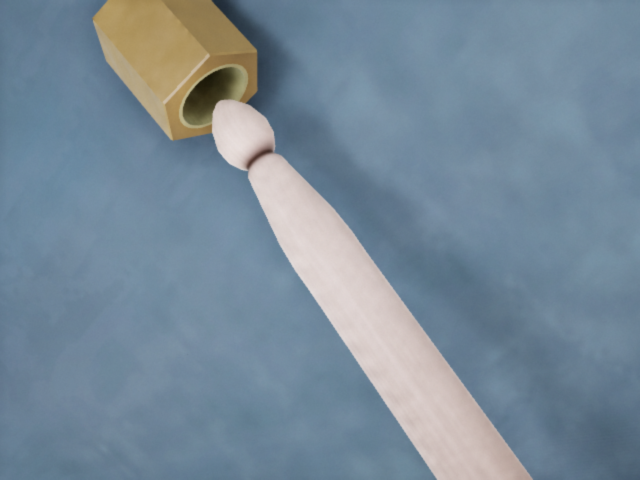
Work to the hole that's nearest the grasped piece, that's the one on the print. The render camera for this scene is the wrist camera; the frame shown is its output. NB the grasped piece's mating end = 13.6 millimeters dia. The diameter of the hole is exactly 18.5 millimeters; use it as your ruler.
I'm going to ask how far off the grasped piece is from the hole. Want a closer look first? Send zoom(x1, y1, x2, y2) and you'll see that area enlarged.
zoom(130, 20, 410, 300)
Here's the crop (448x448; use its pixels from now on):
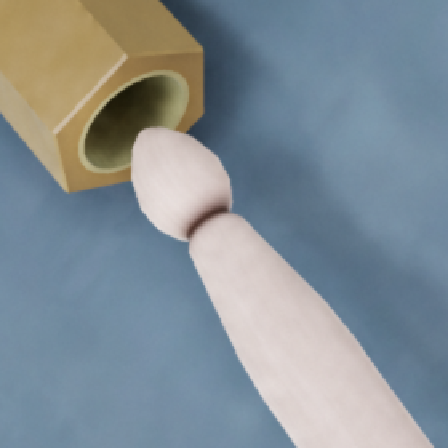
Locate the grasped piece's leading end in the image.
[143, 132]
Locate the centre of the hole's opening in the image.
[135, 123]
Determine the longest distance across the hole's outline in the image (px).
120 px
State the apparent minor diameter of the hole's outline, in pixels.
64 px
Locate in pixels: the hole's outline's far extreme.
[155, 146]
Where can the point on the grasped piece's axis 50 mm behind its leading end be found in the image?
[328, 389]
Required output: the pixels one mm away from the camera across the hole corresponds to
3.5
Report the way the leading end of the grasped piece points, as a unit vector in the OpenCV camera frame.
[-0.55, -0.77, 0.33]
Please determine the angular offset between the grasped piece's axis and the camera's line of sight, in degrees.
55.5°
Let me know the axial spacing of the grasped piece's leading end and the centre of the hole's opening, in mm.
3.1 mm
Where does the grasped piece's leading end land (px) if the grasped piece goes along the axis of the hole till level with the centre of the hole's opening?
[131, 119]
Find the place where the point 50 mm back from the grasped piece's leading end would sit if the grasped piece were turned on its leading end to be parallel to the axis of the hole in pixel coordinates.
[355, 376]
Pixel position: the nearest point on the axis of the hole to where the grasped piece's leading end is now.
[146, 137]
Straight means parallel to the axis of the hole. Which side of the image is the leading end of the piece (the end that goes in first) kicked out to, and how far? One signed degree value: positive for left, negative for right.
-4.6°
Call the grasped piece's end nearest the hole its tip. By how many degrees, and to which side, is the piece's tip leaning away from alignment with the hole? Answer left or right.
4.6 degrees, right
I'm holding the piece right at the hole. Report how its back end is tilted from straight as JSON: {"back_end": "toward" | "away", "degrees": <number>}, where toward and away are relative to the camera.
{"back_end": "toward", "degrees": 4.3}
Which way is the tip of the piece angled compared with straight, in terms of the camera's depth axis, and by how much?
Away from the camera, 4.3°
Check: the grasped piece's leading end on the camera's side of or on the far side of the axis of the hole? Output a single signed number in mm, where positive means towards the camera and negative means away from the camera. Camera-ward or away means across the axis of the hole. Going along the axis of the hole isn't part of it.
+1.6
